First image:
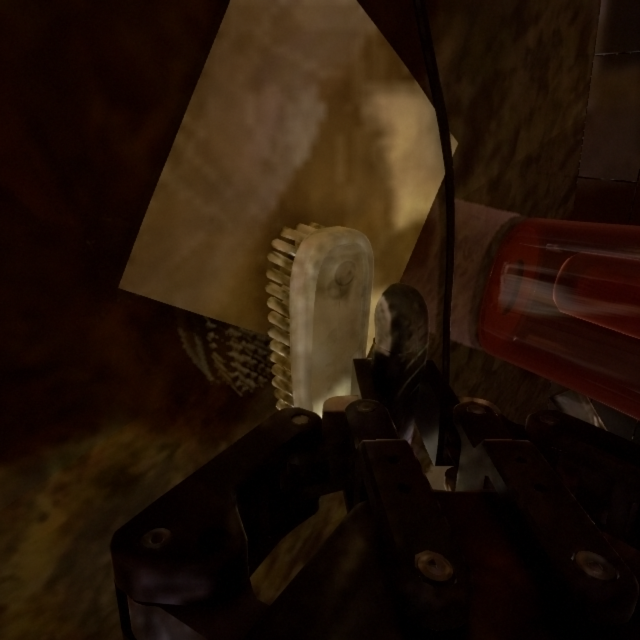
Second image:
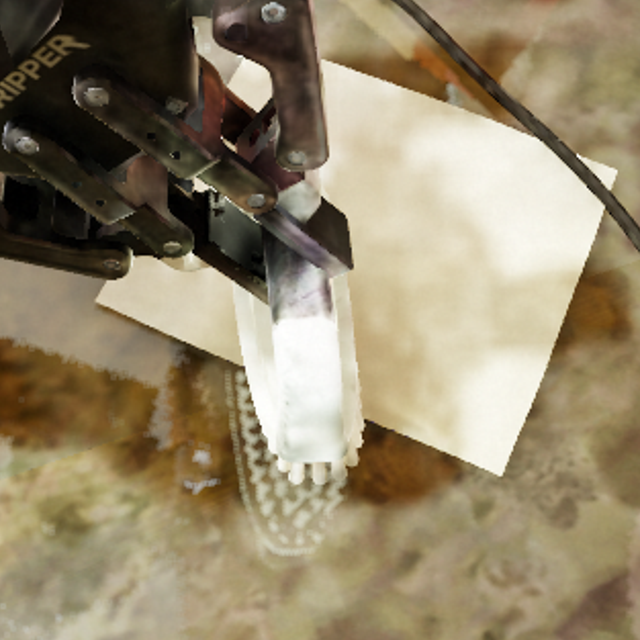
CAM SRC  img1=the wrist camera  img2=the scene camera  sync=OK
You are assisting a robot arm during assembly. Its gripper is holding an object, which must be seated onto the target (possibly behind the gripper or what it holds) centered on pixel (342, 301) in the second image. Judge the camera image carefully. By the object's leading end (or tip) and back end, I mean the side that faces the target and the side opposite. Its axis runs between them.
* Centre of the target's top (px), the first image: [312, 264]
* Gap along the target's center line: 15.3 mm
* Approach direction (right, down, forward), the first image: [-0.67, -0.31, 0.67]
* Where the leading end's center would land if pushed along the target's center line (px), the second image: [296, 368]
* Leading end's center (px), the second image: [299, 346]
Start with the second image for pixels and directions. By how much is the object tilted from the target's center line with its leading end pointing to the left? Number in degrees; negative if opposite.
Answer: -1.4
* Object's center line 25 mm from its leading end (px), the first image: [338, 354]
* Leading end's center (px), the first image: [301, 335]
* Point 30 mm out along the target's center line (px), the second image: [350, 255]
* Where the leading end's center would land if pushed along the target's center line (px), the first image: [280, 324]
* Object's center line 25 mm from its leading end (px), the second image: [302, 308]
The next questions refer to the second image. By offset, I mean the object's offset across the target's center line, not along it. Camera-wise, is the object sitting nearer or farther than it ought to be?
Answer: nearer
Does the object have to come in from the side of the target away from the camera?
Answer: No
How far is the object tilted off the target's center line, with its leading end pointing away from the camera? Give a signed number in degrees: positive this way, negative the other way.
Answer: -0.5
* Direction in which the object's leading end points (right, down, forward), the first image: [-0.65, -0.31, 0.69]
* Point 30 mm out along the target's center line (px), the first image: [357, 279]
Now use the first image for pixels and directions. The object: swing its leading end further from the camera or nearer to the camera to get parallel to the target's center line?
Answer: Nearer
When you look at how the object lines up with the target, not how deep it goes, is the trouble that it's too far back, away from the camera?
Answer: No
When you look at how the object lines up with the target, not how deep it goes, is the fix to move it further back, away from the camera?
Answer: Yes
